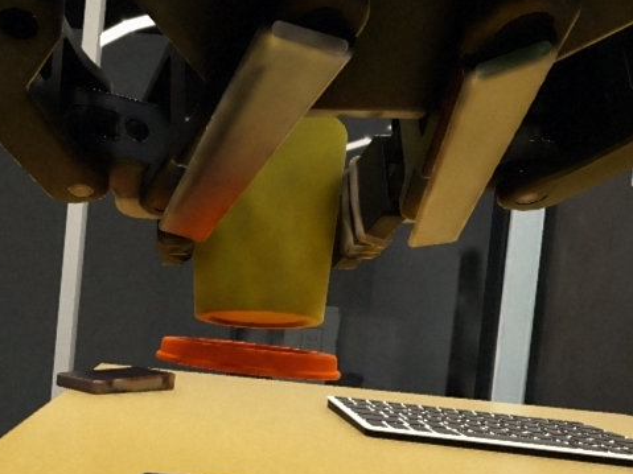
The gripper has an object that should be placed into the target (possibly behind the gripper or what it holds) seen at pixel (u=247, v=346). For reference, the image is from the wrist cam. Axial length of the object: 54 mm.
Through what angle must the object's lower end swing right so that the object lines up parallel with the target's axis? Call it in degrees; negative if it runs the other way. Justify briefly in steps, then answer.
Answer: Lower end at (257, 320)
30 mm back along its center line: (262, 220)
If it were straight, that would be at (267, 216)
The difference has a component of 4.6 px left
At about 3.51 px/mm, that's 4.6 / 3.51 = 1.3 mm
Its upper end leans asin(1.3 / 30) = 2° that way, so its lower end points right
So: -2
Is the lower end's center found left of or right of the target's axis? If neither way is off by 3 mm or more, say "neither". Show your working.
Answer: Lower end at (257, 320), target at (247, 346)
Gap along the axis ≈ 7.5 mm
Pushed straight in, it lands at (254, 346)
Its miss has a component of 6.7 px right
Scale that way ≈ 3.52 px/mm
Offset = 6.7 / 3.52 = 1.9 mm
So: neither
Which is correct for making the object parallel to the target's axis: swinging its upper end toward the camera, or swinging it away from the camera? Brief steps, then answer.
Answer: Lower end at (257, 320)
30 mm back along its center line: (262, 220)
If it were straight, that would be at (267, 216)
The difference has a component of 2.7 px away from the camera
At about 0.68 px/mm, that's 2.7 / 0.68 = 4.0 mm
Its upper end leans asin(4.0 / 30) = 8° that way, so its lower end points toward the camera
So: Toward
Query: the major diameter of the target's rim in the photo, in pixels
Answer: 138 px
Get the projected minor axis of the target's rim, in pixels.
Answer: 6 px
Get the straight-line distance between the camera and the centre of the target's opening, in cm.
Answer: 15.9 cm
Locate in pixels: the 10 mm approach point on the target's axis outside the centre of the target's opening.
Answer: (251, 311)
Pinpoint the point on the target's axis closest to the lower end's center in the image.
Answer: (250, 320)
